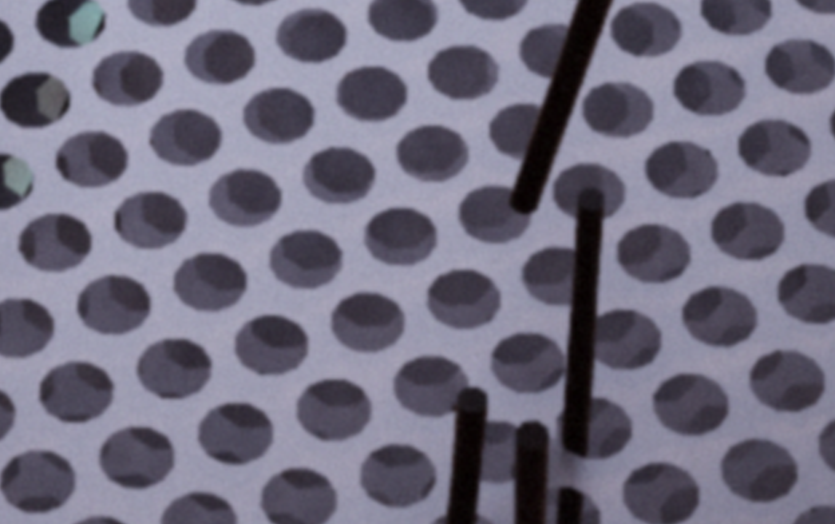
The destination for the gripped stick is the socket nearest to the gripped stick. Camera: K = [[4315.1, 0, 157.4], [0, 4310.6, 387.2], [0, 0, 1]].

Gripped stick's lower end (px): (523, 203)
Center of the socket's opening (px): (495, 451)
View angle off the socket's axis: 33 degrees
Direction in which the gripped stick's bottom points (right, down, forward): [-0.16, 0.60, 0.78]
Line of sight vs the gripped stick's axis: 42 degrees
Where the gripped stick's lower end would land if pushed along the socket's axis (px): (510, 448)
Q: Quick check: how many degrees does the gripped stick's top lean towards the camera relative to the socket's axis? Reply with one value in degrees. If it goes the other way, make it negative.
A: -5
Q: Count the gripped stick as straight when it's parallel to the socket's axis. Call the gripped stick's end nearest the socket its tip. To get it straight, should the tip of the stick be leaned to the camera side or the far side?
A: Lean it 5° to the far side.
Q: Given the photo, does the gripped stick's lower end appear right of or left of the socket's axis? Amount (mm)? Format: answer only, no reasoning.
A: 1.5 mm right
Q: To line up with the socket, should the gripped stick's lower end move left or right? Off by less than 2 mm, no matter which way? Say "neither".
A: neither
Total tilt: 12 degrees
